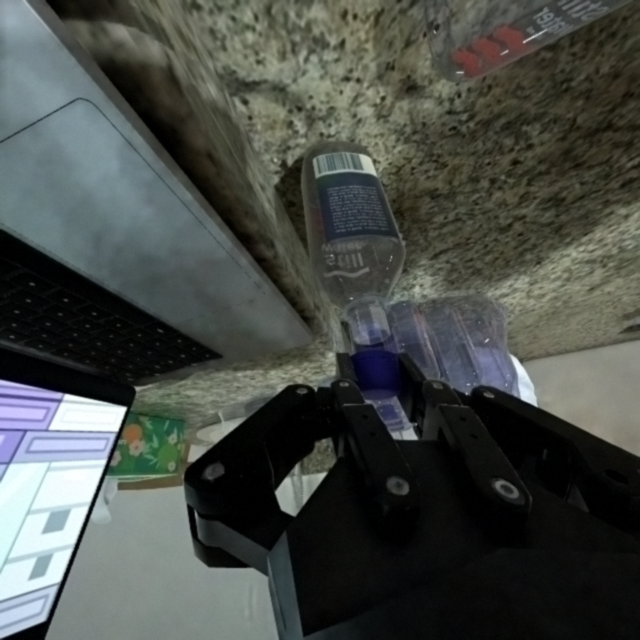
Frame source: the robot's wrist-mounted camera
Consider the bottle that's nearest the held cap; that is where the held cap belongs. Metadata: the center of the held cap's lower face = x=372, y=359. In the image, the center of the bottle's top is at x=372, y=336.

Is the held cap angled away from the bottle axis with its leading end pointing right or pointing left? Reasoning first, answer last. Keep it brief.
Leading end at x=372, y=359
20 mm back along its center line: x=375, y=394
If it were straight, that would be at x=379, y=393
The difference has a component of 4.1 px left
At about 1.84 px/mm, that's 4.1 / 1.84 = 2.2 mm
Its back end leans asin(2.2 / 20) = 6° that way, so its leading end points right
Answer: Right

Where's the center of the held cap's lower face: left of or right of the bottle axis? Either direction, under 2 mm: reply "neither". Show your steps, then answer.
Leading end at x=372, y=359, bottle at x=372, y=336
Gap along the axis ≈ 17.0 mm
Pushed straight on, it lands at x=366, y=334
Its miss has a component of 4.9 px left
Scale that way ≈ 1.62 px/mm
Offset = 4.9 / 1.62 = 3.0 mm
Answer: Left

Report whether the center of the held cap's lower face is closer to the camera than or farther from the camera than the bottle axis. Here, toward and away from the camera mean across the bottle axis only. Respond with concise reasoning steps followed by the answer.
Leading end at x=372, y=359, bottle at x=372, y=336
Gap along the axis ≈ 17.0 mm
Pushed straight on, it lands at x=366, y=334
Its miss has a component of 3.7 px closer to the camera
Scale that way ≈ 0.7 px/mm
Offset = 3.7 / 0.7 = 5.3 mm
Answer: Closer

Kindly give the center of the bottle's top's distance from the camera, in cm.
17.9 cm

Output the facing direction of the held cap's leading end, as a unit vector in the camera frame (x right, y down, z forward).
[0.00, -0.86, 0.50]
